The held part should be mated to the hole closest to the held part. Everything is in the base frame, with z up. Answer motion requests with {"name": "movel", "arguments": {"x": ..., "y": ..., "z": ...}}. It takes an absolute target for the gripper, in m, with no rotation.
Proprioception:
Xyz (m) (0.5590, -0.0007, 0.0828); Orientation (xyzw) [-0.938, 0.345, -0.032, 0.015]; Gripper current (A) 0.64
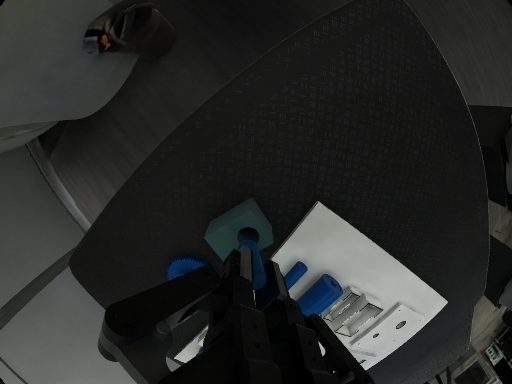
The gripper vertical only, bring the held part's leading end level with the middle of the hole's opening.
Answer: {"name": "movel", "arguments": {"x": 0.5590, "y": -0.0007, "z": 0.0710}}
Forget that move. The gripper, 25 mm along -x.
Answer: {"name": "movel", "arguments": {"x": 0.5340, "y": -0.0007, "z": 0.0828}}
